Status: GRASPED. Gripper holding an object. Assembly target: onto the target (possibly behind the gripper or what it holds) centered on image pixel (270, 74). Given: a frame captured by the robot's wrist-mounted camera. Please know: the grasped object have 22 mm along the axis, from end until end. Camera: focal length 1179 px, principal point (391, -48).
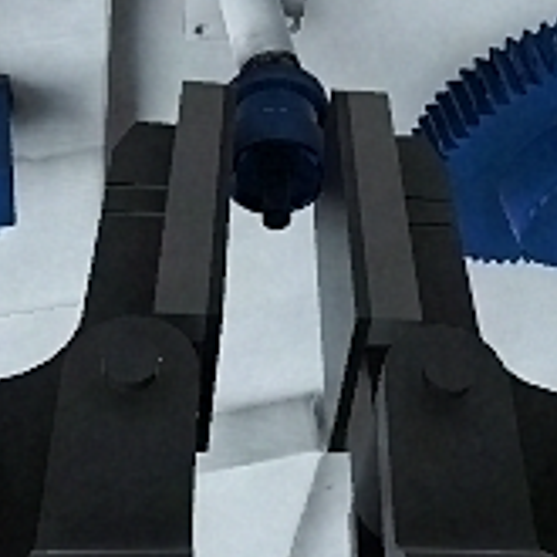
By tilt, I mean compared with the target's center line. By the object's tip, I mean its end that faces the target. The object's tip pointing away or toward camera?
away

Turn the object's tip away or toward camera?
toward

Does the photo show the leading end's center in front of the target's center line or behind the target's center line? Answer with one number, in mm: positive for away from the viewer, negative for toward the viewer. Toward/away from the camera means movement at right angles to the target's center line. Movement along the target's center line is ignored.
3.4

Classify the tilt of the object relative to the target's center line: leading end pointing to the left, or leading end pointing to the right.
right

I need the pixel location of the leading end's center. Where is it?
(274, 102)

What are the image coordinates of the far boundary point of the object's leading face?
(283, 140)

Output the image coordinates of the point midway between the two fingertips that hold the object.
(277, 179)

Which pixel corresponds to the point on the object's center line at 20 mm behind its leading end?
(276, 210)

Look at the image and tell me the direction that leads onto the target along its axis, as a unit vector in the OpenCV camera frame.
[-0.28, -0.68, 0.68]

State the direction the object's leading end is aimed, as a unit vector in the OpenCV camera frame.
[-0.10, -0.56, 0.83]

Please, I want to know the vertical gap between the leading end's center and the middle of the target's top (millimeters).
2.1 mm

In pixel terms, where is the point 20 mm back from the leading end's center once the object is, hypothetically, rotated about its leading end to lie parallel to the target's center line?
(308, 224)

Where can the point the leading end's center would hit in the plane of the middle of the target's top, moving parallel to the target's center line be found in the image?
(270, 90)
